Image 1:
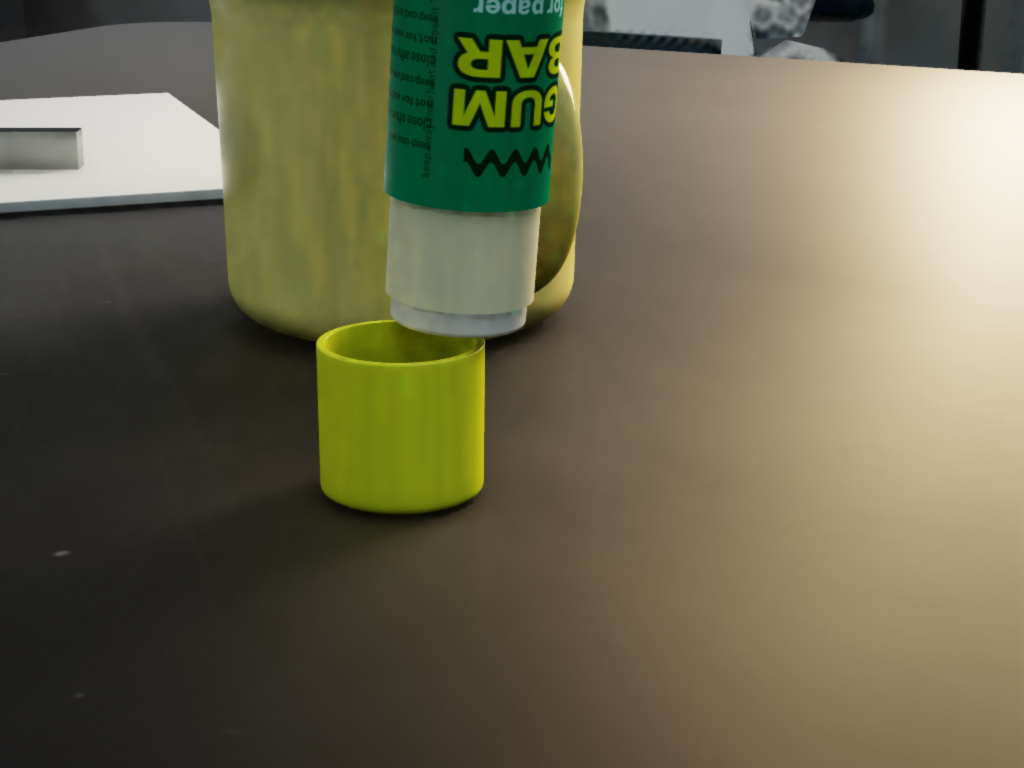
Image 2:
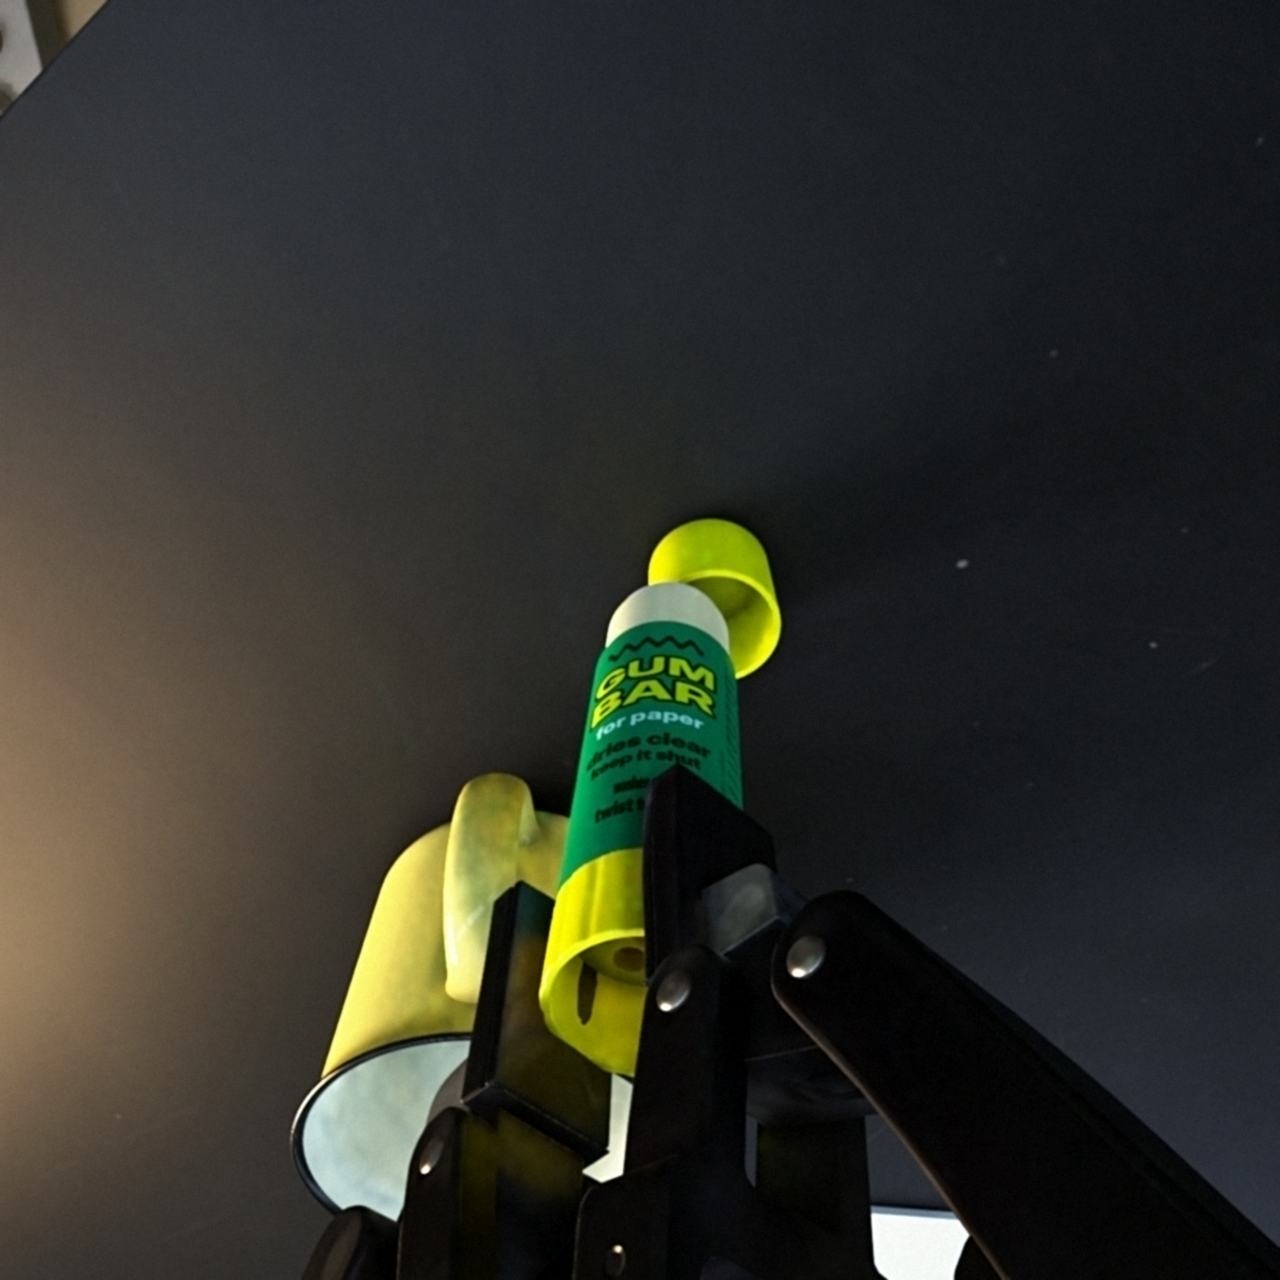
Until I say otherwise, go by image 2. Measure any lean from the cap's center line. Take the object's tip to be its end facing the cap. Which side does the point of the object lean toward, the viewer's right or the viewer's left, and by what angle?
The viewer's right, 2.6°

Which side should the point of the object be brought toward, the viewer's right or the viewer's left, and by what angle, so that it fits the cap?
The viewer's left, 2.6°

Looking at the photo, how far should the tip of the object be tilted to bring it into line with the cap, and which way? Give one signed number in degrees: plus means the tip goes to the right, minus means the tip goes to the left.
-2.6°

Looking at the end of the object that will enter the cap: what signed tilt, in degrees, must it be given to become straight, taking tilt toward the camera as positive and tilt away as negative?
2.8°

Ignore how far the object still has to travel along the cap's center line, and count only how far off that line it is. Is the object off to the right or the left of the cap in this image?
The left

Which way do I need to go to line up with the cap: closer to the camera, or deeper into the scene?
Deeper into the scene.
